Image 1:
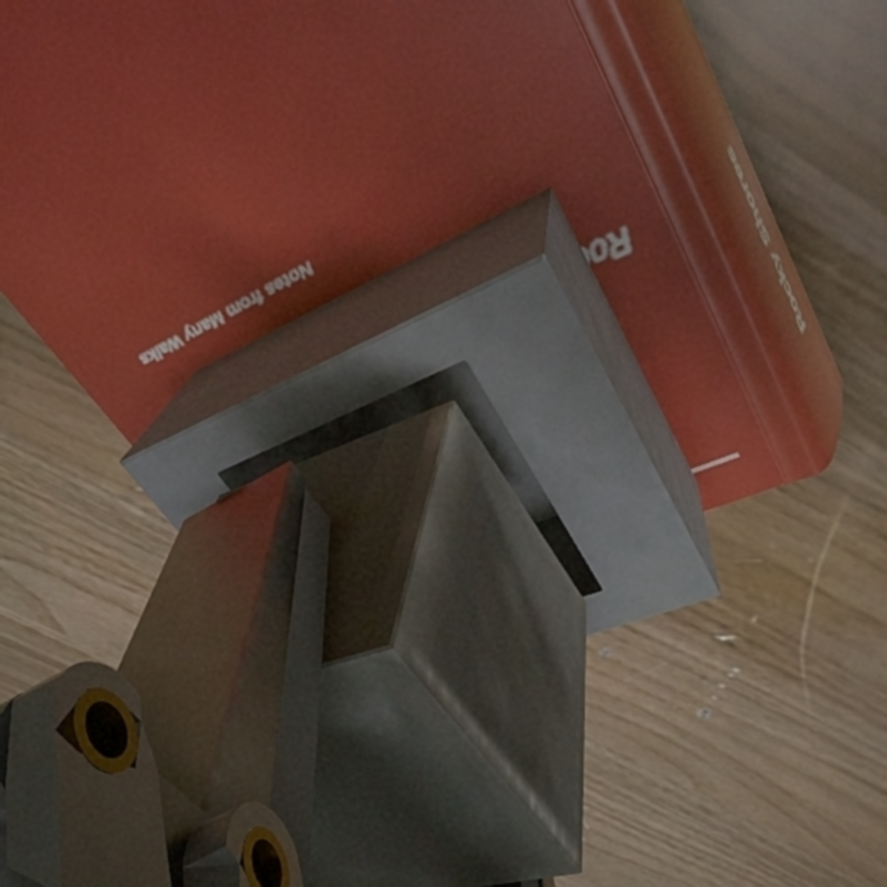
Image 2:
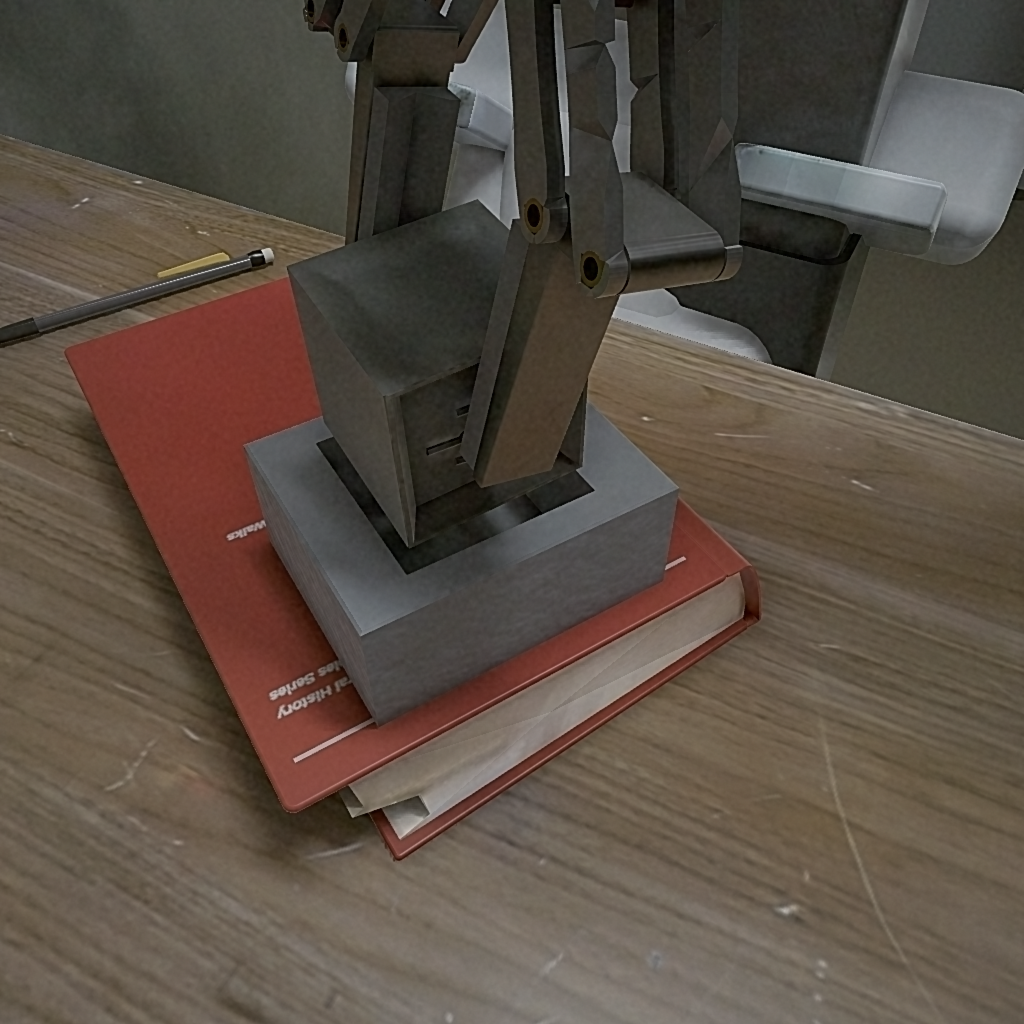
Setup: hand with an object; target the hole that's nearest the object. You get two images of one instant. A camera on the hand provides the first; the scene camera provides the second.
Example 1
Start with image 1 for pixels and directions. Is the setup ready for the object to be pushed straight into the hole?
Not yet. Swing the object's rear end 5 degrees toward the viewer, pivoting on its leading end. Then slide it straight in.

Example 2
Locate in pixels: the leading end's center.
[404, 550]

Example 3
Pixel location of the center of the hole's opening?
[411, 532]

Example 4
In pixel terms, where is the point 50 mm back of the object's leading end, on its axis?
[343, 778]

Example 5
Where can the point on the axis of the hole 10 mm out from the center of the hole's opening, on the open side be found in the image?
[402, 563]

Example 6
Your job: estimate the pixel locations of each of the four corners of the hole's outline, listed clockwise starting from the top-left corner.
[216, 473], [465, 359], [603, 590], [369, 665]

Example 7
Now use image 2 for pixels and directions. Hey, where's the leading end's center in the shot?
[450, 443]

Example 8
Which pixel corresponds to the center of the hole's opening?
[451, 466]

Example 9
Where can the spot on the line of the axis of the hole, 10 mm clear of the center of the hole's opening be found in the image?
[449, 440]

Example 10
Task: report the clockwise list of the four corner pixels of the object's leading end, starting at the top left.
[323, 421], [484, 355], [583, 467], [409, 549]

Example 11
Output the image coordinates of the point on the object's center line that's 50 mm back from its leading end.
[436, 301]

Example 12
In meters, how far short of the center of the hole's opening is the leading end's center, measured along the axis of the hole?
0.0075 m

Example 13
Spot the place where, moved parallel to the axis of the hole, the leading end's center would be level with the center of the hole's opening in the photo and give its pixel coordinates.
[451, 463]

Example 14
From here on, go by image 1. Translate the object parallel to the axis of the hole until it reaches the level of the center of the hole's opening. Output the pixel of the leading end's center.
[411, 527]
